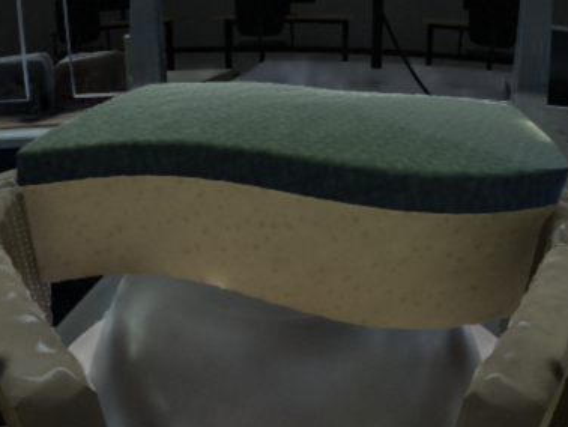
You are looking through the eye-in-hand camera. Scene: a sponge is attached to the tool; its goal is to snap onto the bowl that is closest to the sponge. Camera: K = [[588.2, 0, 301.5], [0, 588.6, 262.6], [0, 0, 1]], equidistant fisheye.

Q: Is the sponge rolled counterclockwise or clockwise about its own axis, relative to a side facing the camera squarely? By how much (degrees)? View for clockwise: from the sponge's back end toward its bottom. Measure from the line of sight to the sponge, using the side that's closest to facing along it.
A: 15° clockwise
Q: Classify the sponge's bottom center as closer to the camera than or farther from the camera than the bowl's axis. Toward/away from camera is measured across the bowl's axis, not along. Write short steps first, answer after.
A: Bottom at (284, 235), bowl at (283, 253)
Gap along the axis ≈ 7.4 mm
Pushed straight on, it lands at (284, 263)
Its miss has a component of 9.8 px closer to the camera
Scale that way ≈ 1.75 px/mm
Offset = 9.8 / 1.75 = 5.6 mm
=> Closer
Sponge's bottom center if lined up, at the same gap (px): (283, 226)
